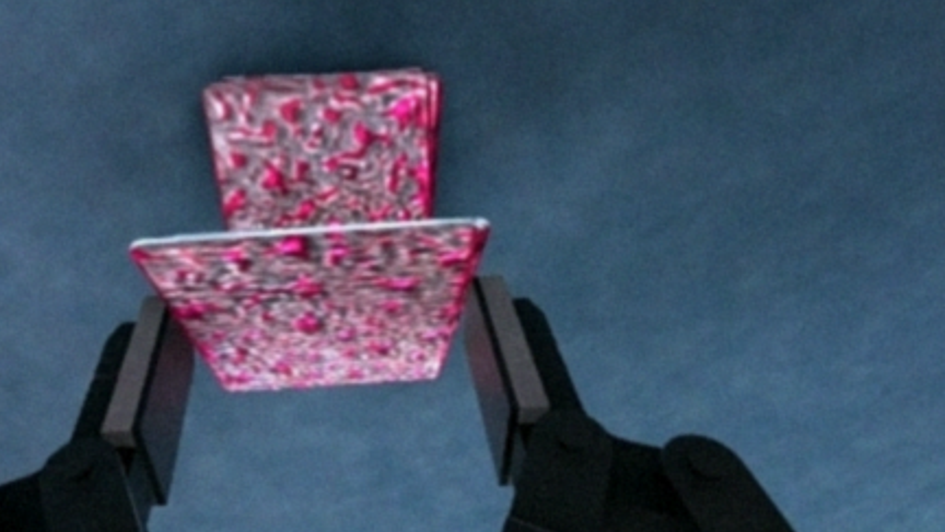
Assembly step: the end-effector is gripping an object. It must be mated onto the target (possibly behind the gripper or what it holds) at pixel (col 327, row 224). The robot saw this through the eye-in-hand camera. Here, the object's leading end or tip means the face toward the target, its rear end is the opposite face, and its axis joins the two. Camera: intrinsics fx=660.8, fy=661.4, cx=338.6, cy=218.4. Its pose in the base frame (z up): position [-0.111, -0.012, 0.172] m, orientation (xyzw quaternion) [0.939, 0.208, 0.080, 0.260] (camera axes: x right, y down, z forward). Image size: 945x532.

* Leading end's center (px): [332, 317]
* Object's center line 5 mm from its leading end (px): [333, 338]
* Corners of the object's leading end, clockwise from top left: [153, 234], [493, 214], [440, 368], [234, 380]
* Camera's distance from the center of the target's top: 19.2 cm
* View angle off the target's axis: 32°
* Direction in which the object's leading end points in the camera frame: [-0.05, -0.86, 0.50]
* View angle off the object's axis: 68°
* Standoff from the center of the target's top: 43 mm
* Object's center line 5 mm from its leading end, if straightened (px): [333, 332]
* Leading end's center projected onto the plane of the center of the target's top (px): [327, 222]

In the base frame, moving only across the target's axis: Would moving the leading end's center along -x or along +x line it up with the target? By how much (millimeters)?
0 mm

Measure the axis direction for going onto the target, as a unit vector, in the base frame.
[0.00, 0.00, -1.00]

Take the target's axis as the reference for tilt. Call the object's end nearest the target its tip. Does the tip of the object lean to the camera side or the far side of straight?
It leans to the camera side, by 28°.

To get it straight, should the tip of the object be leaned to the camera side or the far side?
Lean it 28° to the far side.

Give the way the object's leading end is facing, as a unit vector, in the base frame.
[-0.22, 0.42, -0.88]

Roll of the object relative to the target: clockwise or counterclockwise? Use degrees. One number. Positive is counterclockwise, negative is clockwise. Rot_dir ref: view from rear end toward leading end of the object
-1

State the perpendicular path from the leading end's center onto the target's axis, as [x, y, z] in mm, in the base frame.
[0.4, -0.8, 0.0]
